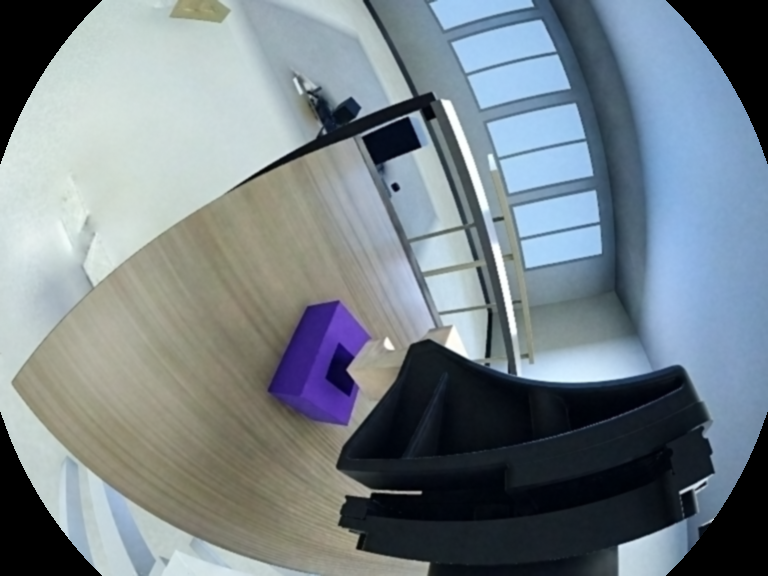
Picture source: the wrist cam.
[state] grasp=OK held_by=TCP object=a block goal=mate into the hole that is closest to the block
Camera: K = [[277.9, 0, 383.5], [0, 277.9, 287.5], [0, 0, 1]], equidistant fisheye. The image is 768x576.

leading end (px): (368, 370)
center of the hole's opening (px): (344, 370)
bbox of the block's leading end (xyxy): [345, 339, 388, 401]
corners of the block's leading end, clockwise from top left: (367, 339), (388, 370), (369, 401), (345, 369)
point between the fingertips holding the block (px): (434, 360)
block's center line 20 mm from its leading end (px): (393, 369)
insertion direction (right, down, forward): [-0.86, 0.17, 0.48]
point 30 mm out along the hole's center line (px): (379, 369)
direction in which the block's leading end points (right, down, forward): [-0.78, 0.21, 0.59]
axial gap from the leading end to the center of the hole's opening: 27 mm
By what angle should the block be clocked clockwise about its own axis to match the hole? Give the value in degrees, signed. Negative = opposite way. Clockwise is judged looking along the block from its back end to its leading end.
-17.0
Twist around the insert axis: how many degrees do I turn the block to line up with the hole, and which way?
17.0°, counterclockwise
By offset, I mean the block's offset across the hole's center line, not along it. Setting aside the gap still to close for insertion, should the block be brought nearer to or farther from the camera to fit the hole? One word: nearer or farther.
farther
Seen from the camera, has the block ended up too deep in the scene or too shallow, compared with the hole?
Too shallow
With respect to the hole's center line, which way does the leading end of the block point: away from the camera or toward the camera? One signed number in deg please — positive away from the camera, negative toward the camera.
8.4
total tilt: 8.5°
